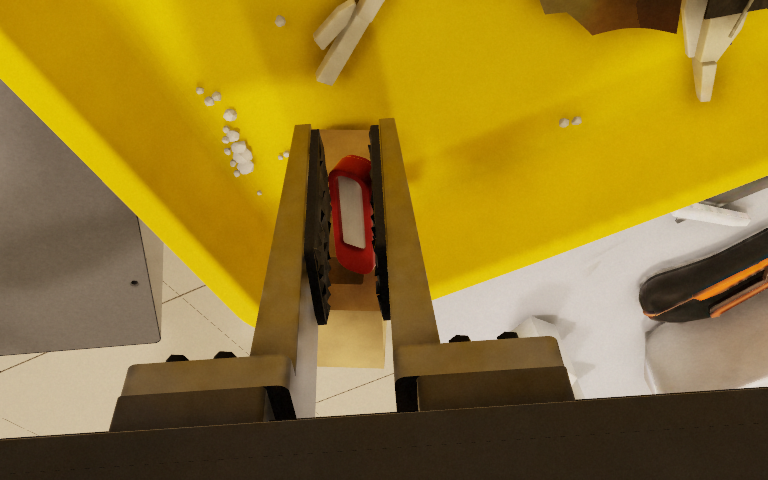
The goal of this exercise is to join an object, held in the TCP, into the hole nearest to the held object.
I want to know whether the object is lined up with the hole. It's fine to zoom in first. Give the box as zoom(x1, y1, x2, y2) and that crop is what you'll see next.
zoom(280, 160, 440, 320)
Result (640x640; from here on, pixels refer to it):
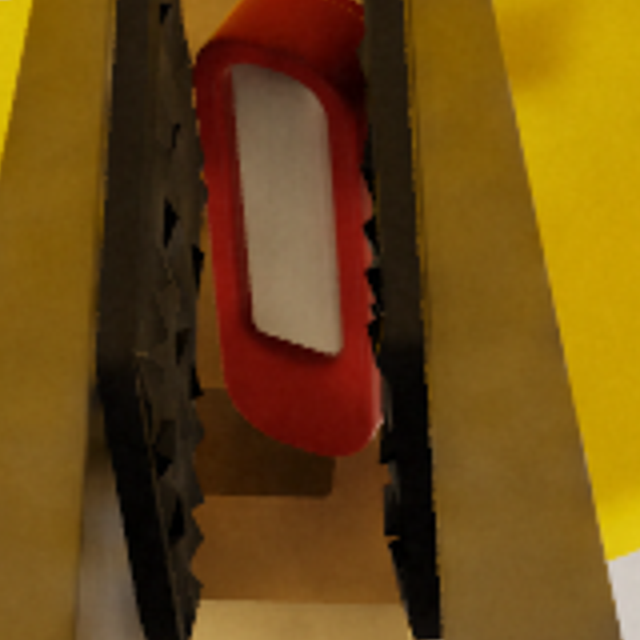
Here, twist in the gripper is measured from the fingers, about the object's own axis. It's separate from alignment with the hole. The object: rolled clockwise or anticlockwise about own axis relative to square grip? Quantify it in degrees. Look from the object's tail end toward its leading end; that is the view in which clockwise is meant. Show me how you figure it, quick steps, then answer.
Across its leading end, its midline runs from [265, 400] to [377, 436]
Square in the fingers, that would run from [259, 421] to [383, 415]
So it's rolled about 27° clockwise
Final answer: 27° clockwise
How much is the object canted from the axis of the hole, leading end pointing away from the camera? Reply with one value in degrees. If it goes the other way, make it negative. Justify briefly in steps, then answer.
If it were straight, the object would be seen about 39° from end-on
It's seen about 43° from end-on
Its tail end leans 43 - 39 = 4° further from the camera, so its leading end points nearer to the camera
Final answer: -4
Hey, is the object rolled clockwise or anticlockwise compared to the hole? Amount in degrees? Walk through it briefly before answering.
Across its leading end, its midline runs from [265, 400] to [377, 436]
Matched to the hole, that would run from [259, 417] to [382, 419]
So it's rolled about 22° clockwise
Final answer: 22° clockwise
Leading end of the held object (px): [321, 418]
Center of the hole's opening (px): [236, 441]
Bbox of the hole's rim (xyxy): [128, 386, 341, 498]
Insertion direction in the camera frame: [0.02, 0.66, 0.75]
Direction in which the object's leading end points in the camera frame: [0.03, 0.70, 0.71]
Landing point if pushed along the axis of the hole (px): [322, 438]
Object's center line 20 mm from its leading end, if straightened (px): [307, 234]
